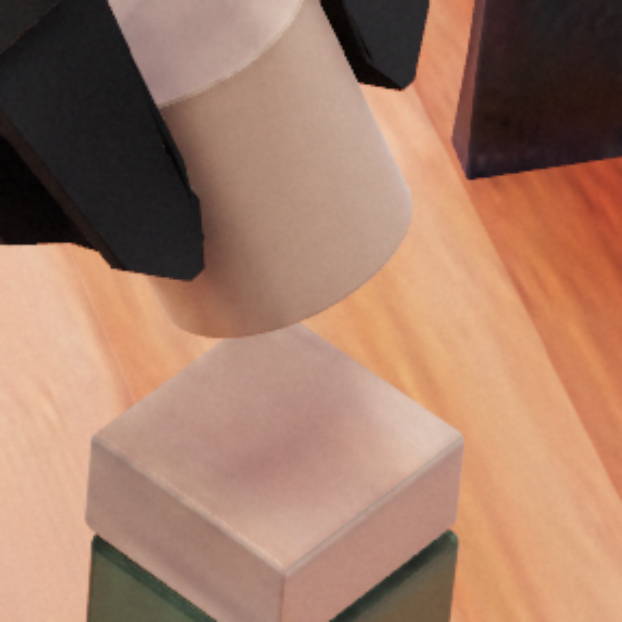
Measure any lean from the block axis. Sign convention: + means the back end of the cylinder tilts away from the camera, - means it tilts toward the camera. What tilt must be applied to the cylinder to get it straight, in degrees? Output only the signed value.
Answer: -9
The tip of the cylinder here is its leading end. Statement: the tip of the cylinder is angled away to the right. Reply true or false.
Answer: true
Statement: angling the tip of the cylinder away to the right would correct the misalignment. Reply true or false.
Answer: false
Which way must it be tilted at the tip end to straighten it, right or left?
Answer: left
